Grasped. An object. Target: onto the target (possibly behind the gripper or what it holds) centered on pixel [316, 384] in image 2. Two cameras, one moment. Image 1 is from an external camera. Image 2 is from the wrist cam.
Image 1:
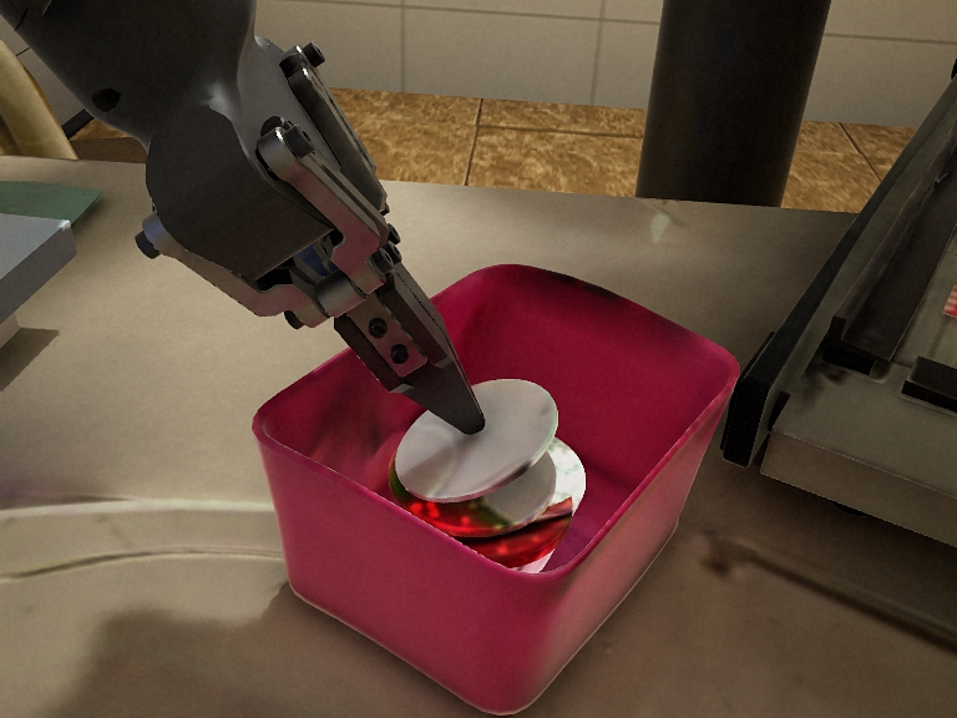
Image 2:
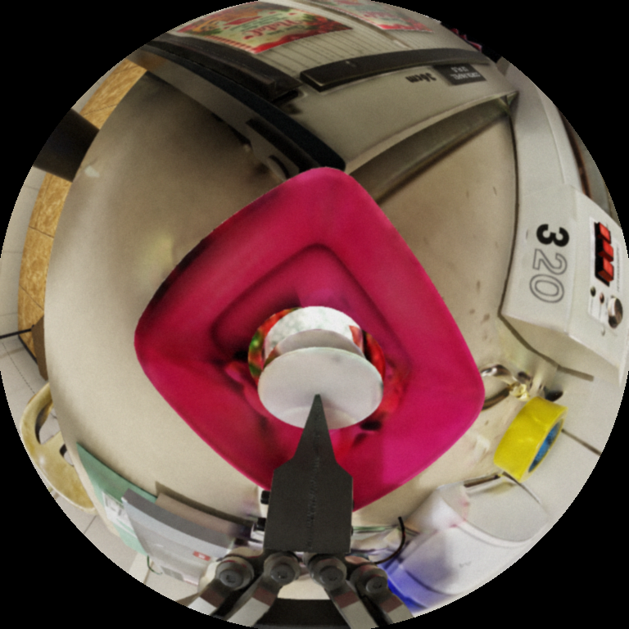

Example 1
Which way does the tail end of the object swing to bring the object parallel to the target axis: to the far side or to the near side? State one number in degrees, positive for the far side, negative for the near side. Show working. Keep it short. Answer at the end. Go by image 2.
If it were straight, the object would be seen about 29° from end-on
It's seen about 51° from end-on
Its tail end leans 51 - 29 = 22° to the far side, so its leading end points to the near side
Final answer: -22

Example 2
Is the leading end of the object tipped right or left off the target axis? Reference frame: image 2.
right

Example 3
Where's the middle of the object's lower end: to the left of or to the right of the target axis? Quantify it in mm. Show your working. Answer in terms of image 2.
Leading end at (320, 394), target at (316, 384)
Gap along the axis ≈ 12.2 mm
Pushed straight on, it lands at (317, 383)
Its miss has a component of 1.3 px right
Scale that way ≈ 2.11 px/mm
Offset = 1.3 / 2.11 = 0.6 mm
Final answer: 0.6 mm right
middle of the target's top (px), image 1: (472, 469)
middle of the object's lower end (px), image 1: (476, 440)
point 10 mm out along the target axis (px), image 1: (473, 444)
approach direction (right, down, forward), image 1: [-0.04, 0.82, 0.57]
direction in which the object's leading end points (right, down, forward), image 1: [0.36, 0.77, 0.52]
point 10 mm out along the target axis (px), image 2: (318, 394)
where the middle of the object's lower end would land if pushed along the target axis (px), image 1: (475, 470)
